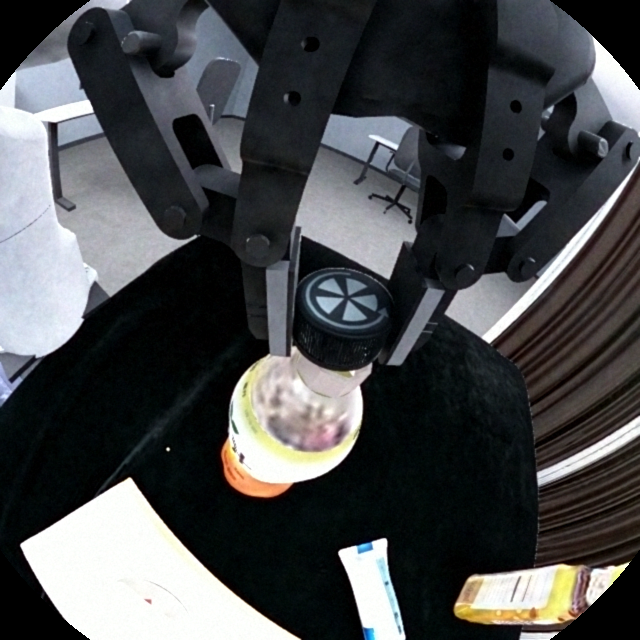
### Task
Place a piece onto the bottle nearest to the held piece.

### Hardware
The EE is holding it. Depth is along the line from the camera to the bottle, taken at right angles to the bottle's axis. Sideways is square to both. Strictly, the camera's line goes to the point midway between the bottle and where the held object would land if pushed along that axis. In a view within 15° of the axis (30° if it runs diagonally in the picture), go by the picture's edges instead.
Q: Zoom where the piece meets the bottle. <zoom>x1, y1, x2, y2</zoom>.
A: <zoom>270, 280, 400, 410</zoom>
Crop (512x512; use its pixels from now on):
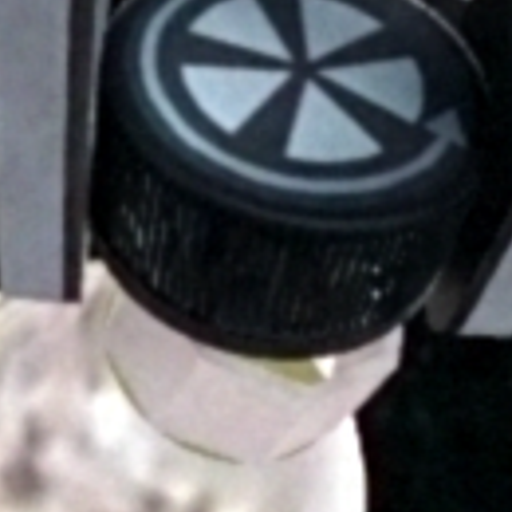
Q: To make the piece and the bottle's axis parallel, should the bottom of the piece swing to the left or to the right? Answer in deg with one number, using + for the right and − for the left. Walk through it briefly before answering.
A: Bottom at (267, 206)
10 mm back along its center line: (289, 125)
If it were straight, that would be at (315, 129)
The difference has a component of 23.3 px to the left
At about 12.51 px/mm, that's 23.3 / 12.51 = 1.9 mm
Its upper end leans asin(1.9 / 10) = 11° that way, so its bottom points to the right
So: -11
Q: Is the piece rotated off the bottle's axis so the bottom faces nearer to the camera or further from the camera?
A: further
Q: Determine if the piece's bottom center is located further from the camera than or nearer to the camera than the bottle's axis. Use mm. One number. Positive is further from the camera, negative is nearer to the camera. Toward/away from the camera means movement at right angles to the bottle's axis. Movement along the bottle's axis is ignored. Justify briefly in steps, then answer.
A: Bottom at (267, 206), bottle at (281, 271)
Gap along the axis ≈ 4.0 mm
Pushed straight on, it lands at (250, 233)
Its miss has a component of 15.4 px further from the camera
Scale that way ≈ 8.15 px/mm
Offset = 15.4 / 8.15 = 1.9 mm
So: 1.9
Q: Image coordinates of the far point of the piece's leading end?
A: (335, 99)
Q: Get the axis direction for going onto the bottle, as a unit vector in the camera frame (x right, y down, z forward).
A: [-0.34, 0.64, 0.69]
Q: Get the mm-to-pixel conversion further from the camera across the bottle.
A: 8.3
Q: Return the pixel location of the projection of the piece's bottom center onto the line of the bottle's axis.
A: (299, 245)
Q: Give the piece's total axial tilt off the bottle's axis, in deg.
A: 12
